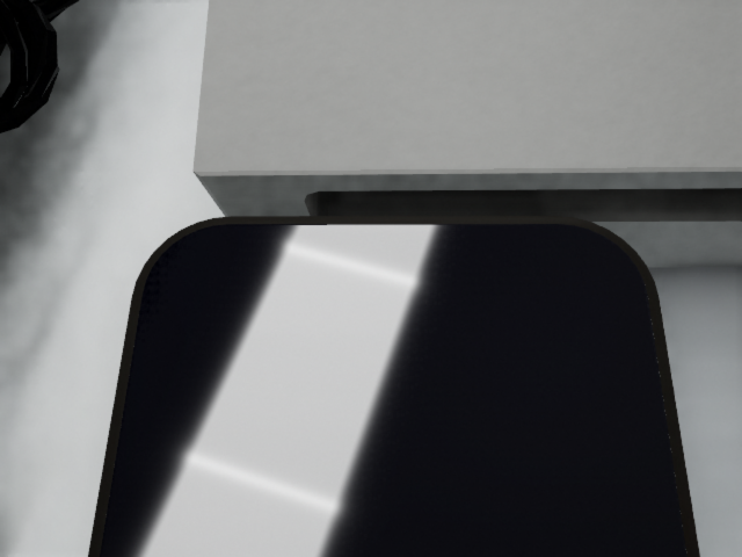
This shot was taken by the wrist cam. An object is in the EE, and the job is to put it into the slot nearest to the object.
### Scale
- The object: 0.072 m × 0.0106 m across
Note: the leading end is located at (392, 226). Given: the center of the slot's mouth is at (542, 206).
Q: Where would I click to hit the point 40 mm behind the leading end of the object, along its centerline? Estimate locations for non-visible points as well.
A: (390, 512)

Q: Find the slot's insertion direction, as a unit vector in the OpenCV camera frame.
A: [0.02, -0.96, 0.27]

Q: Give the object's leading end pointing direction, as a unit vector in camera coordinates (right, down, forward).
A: [0.02, -0.92, 0.40]

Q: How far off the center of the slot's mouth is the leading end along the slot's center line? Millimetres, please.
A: 5.9 mm

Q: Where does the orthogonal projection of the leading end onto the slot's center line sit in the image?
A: (544, 242)

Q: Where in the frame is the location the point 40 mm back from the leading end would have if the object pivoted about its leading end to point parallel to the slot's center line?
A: (389, 513)

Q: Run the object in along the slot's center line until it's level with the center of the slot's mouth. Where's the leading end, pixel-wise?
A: (392, 188)

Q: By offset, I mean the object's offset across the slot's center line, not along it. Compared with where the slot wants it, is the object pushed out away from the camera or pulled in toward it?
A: Pulled in

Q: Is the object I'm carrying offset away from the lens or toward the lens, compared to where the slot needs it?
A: It's offset toward the lens.

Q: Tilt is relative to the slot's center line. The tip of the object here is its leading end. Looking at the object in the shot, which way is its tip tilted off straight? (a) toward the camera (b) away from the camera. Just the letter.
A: b

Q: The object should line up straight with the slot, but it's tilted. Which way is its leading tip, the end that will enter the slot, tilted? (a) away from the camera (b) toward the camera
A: a

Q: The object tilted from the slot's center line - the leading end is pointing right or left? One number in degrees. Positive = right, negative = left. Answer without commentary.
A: -0.9

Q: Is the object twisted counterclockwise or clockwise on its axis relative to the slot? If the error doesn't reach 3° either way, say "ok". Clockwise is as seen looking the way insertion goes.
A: ok
